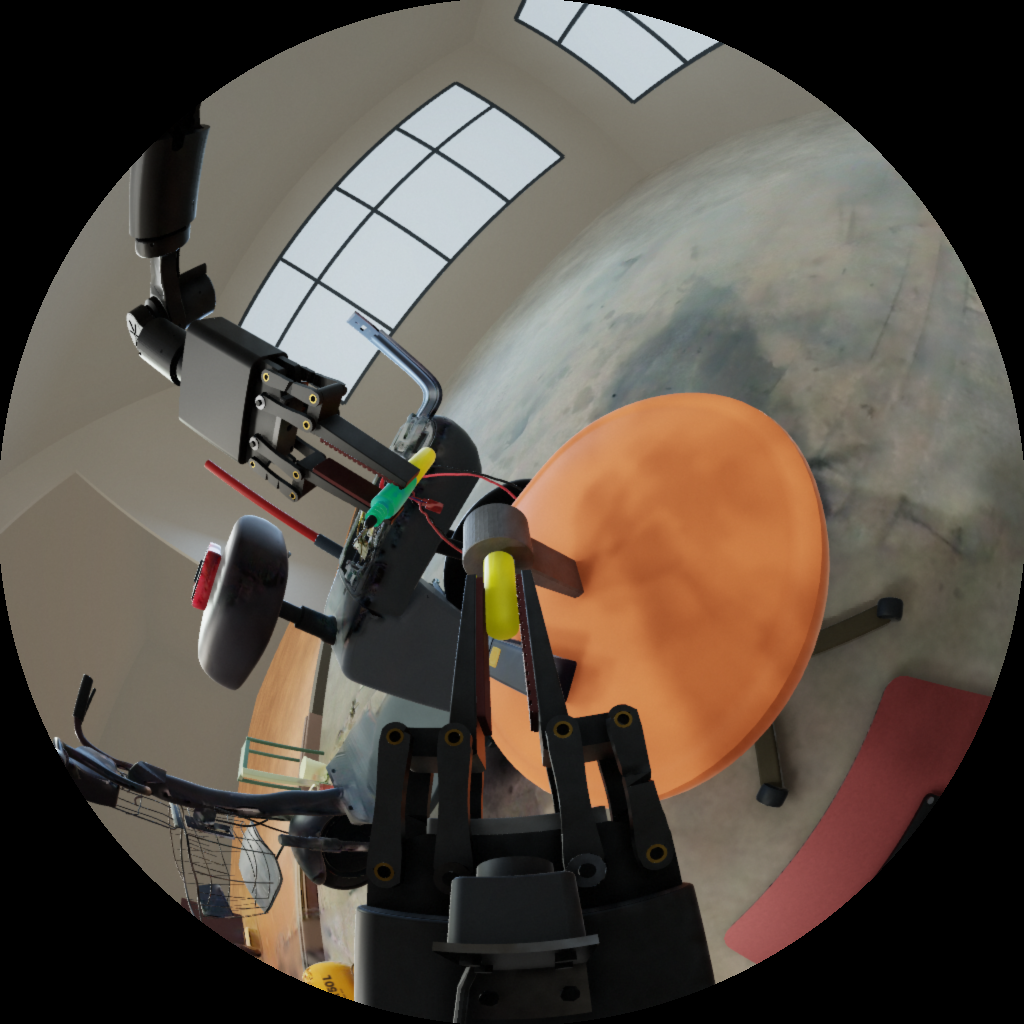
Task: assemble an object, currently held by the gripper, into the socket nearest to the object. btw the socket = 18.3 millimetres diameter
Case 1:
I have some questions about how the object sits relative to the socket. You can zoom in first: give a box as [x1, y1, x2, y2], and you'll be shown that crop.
[410, 510, 580, 680]
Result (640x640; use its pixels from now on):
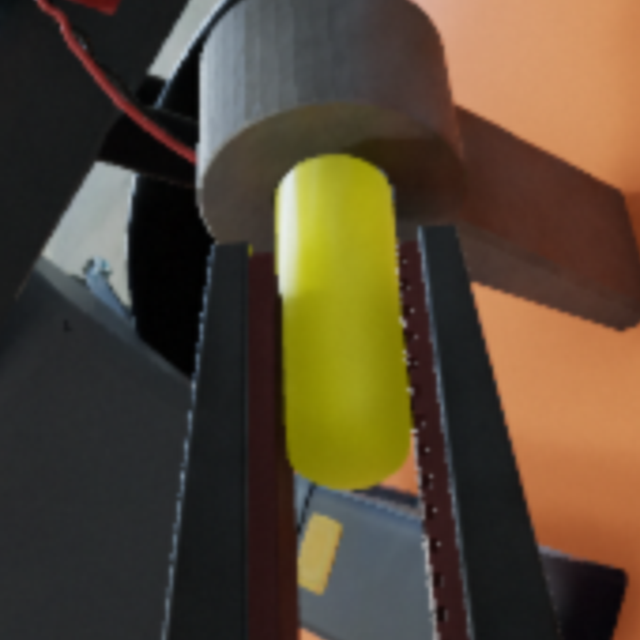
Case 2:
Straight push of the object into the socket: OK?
No. Swing the object's back end 6° further from the camera, pivoting on its leading end. Move the object 4.9 mm further from the camera. Then guide it straight in.
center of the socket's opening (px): [333, 199]
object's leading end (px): [334, 196]
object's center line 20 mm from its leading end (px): [339, 294]
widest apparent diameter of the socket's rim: 123 px
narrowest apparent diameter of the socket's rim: 83 px
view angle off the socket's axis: 47°
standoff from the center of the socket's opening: 4.0 mm
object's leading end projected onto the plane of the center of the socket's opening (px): [332, 177]
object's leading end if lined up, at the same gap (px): [334, 219]
